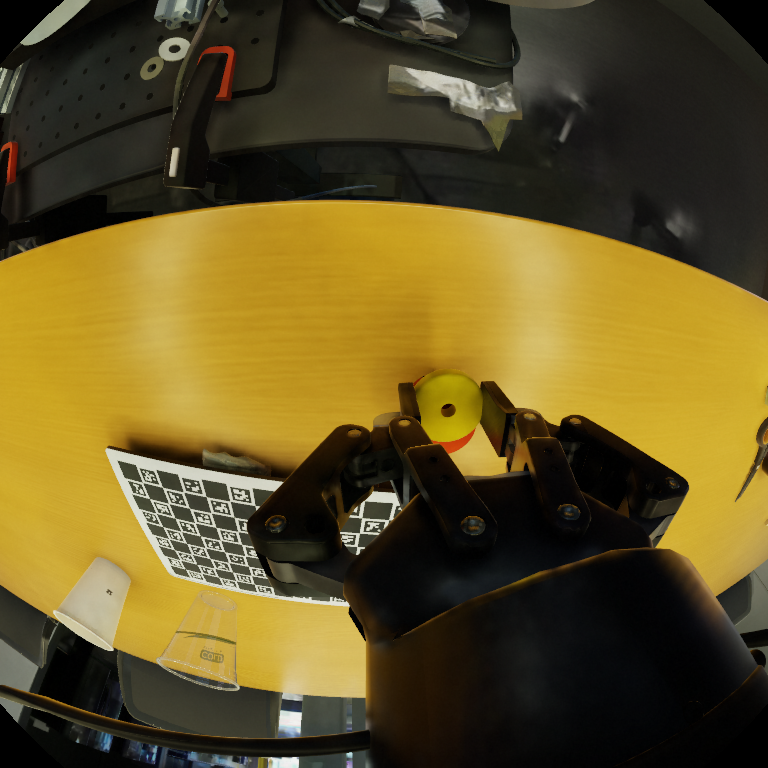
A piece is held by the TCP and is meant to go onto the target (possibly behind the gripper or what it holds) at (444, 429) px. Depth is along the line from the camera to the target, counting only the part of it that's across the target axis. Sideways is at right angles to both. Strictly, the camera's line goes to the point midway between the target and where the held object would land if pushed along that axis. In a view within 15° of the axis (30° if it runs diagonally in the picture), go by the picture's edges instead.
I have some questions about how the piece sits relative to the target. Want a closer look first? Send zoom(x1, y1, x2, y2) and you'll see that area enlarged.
zoom(330, 260, 550, 480)
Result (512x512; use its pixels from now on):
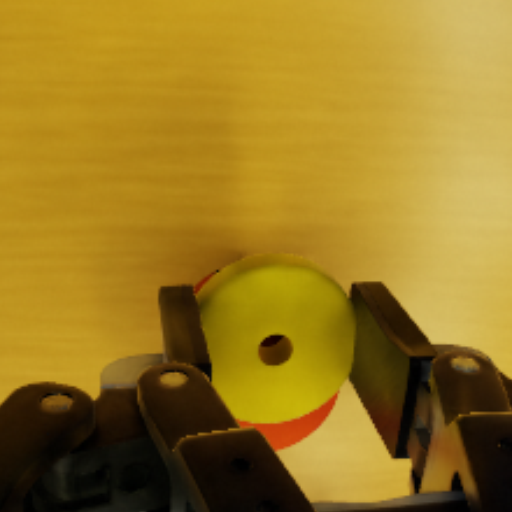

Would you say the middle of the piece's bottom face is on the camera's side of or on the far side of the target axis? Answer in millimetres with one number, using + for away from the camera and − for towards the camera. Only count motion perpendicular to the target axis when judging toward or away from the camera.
-18

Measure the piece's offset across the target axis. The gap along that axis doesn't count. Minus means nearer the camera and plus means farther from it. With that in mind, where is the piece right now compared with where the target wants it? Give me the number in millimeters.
-18 mm

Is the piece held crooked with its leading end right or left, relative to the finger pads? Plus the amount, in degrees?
0°

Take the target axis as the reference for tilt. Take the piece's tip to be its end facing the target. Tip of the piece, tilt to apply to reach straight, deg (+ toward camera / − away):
3°

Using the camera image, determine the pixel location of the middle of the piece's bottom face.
[267, 331]

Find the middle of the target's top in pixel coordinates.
[265, 393]

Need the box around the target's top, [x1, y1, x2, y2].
[188, 322, 341, 456]

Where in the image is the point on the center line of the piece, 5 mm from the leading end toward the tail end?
[271, 341]

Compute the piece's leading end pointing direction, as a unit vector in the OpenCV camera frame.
[-0.02, -0.39, 0.92]

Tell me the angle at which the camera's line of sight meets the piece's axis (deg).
28

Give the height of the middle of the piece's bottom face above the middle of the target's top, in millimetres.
4

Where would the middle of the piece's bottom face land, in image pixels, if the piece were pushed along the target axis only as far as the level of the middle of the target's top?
[264, 323]
